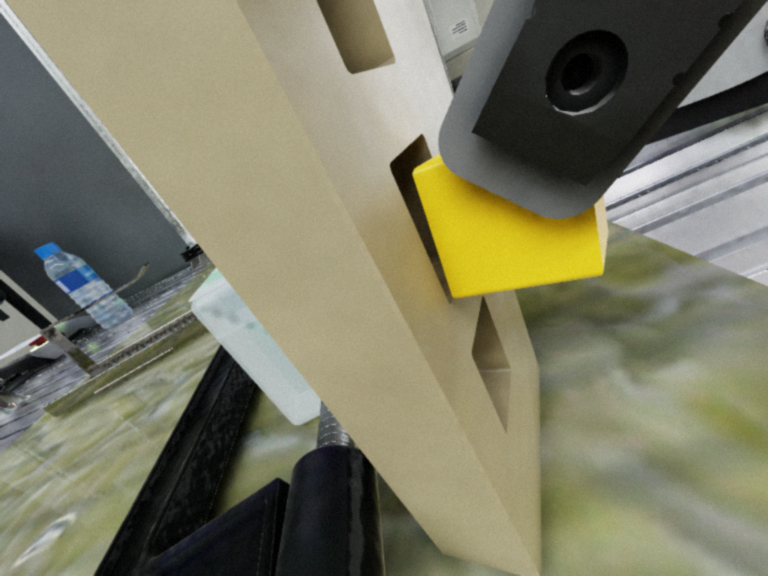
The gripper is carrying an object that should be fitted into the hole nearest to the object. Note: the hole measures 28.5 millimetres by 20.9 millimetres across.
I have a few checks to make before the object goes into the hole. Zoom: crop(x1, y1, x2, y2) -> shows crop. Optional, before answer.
crop(310, 60, 680, 430)
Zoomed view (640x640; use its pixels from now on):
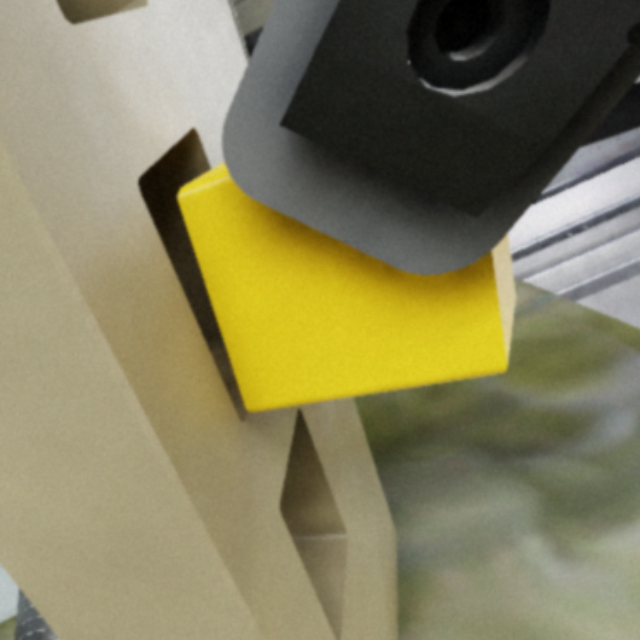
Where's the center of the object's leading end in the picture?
(233,284)
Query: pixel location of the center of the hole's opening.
(218,272)
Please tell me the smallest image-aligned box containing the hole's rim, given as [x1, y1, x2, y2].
[135, 125, 272, 427]
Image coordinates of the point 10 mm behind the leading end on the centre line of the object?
(324,261)
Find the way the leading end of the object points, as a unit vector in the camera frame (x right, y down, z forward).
[-0.85, 0.15, 0.50]
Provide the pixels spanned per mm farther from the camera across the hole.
3.0
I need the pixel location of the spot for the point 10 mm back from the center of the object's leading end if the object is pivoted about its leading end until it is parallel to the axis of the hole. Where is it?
(324,259)
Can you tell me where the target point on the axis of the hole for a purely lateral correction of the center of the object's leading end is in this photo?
(229,269)
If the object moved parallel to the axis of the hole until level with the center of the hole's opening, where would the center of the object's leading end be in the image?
(222,287)
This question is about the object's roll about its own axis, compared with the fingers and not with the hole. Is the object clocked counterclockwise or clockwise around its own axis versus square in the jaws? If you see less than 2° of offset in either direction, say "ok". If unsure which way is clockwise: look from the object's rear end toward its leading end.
clockwise
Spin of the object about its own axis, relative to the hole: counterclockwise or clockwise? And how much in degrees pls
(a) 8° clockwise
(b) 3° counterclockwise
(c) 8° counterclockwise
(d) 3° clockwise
a
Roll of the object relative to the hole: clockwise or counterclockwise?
clockwise
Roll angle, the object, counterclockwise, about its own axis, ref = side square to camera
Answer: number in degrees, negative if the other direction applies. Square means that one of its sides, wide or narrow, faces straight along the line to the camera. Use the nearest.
14
